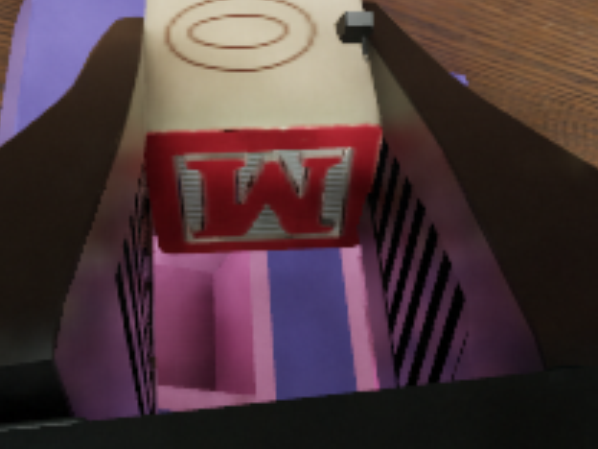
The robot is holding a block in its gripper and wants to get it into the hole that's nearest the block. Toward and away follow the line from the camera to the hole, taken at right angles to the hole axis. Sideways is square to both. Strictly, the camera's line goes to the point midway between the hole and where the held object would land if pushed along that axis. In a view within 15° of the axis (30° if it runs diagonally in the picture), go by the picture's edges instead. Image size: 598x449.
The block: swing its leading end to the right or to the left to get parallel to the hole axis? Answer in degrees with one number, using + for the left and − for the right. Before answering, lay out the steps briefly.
Leading end at [257, 167]
20 mm back along its center line: [256, 85]
If it were straight, that would be at [316, 95]
The difference has a component of 51.7 px to the left
At about 7.14 px/mm, that's 51.7 / 7.14 = 7.2 mm
Its tail end leans asin(7.2 / 20) = 21° that way, so its leading end points to the right
Answer: 21
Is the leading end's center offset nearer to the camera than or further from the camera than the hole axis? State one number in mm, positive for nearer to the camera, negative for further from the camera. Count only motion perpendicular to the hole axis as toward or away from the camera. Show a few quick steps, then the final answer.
Leading end at [257, 167], hole at [172, 299]
Gap along the axis ≈ 37.5 mm
Pushed straight in, it lands at [172, 268]
Its miss has a component of 23.0 px further from the camera
Scale that way ≈ 4.74 px/mm
Offset = 23.0 / 4.74 = 4.9 mm
Answer: -4.9
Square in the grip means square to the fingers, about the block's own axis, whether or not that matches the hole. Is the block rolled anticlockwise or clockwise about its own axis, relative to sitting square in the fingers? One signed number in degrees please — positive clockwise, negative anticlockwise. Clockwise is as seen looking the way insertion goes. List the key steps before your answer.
Across its leading end, its midline runs from [162, 170] to [352, 163]
Square in the fingers, that would run from [162, 170] to [352, 163]
So it's rolled about 0°
Answer: 0
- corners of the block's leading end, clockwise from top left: [164, 96], [342, 89], [363, 248], [159, 256]
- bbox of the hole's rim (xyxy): [80, 207, 256, 396]
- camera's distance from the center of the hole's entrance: 16.8 cm
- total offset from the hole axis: 6.0 mm
